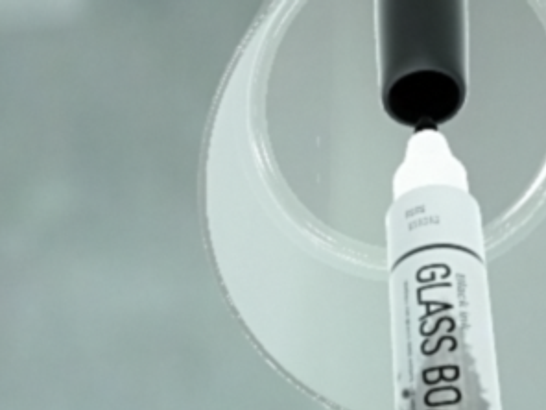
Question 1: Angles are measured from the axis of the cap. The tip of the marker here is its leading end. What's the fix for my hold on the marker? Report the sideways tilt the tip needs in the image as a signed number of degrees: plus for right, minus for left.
2°
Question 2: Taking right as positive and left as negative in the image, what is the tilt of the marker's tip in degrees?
-2°
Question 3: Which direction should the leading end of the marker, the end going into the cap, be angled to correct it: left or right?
right
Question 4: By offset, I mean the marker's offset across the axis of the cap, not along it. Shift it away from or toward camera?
Away
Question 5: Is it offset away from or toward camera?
Toward
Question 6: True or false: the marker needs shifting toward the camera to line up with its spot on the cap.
False
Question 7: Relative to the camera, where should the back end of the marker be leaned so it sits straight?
Away from the camera
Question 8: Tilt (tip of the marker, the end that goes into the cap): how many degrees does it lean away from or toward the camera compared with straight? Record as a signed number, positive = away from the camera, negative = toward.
2°
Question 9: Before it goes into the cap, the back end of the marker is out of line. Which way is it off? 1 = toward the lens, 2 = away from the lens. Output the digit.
1
